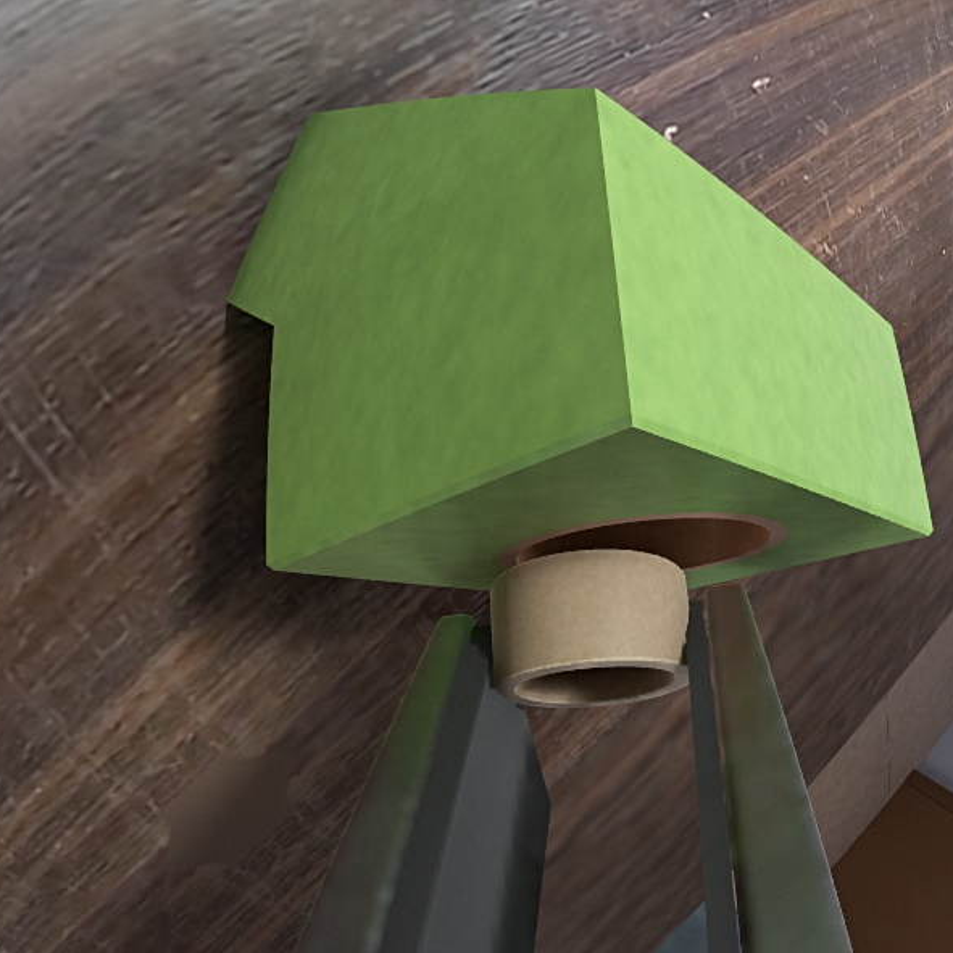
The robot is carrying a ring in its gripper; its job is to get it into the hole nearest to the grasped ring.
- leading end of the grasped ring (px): (587, 585)
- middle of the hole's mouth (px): (643, 551)
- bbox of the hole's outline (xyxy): [515, 518, 769, 577]
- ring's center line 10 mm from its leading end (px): (595, 677)
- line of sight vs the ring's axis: 70°
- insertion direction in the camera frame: [-0.10, -0.98, 0.19]
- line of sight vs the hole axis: 78°
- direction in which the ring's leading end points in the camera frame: [-0.09, -0.93, 0.35]
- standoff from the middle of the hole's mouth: 2 mm
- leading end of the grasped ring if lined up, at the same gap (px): (645, 573)
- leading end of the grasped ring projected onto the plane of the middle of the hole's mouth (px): (585, 564)
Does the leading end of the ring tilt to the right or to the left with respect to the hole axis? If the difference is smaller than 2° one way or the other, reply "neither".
neither
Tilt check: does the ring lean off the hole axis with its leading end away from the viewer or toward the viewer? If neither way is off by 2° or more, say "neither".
away
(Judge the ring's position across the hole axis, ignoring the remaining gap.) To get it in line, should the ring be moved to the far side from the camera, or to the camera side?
To the camera side, 4 mm.
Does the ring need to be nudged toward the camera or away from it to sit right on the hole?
Toward it
